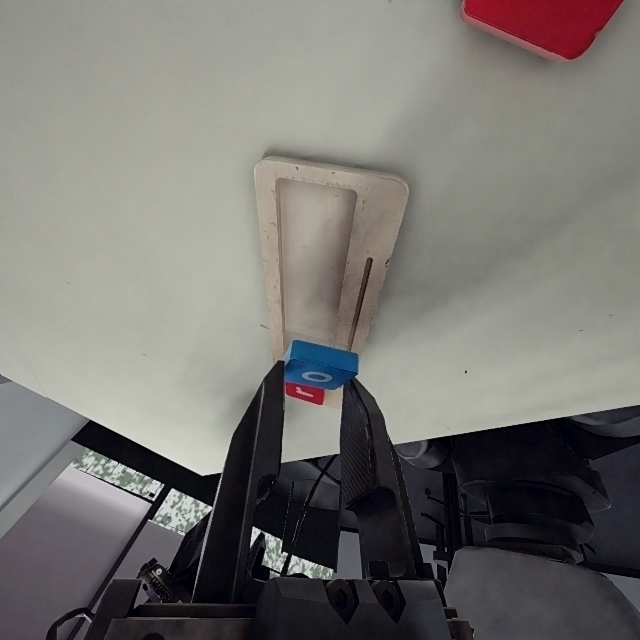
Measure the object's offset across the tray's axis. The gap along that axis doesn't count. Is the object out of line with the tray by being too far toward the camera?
No
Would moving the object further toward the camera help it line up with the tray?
Yes
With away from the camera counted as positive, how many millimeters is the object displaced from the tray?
2 mm
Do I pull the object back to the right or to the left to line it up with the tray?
left
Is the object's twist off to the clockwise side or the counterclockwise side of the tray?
clockwise
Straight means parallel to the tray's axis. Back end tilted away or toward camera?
away
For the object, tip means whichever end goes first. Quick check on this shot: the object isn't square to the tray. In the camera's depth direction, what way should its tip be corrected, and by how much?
Away from the camera, 12°
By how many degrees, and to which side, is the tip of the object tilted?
15° to the left
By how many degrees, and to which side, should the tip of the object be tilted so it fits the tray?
15° to the right
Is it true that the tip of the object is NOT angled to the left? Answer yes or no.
no
